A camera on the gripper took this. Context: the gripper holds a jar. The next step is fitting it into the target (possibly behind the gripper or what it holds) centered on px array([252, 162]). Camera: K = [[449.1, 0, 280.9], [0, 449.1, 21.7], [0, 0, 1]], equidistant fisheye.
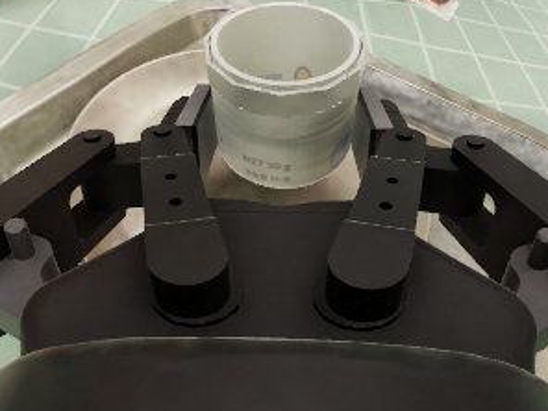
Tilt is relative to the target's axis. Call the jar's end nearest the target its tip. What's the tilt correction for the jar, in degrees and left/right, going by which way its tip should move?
10° left
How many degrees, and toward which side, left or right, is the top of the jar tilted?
10 degrees, left
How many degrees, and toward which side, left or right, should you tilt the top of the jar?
10 degrees, right
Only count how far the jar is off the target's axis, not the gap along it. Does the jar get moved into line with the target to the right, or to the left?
left
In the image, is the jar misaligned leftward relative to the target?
No
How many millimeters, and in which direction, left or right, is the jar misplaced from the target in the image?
9.6 mm, right
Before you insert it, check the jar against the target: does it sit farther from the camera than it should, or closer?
Farther
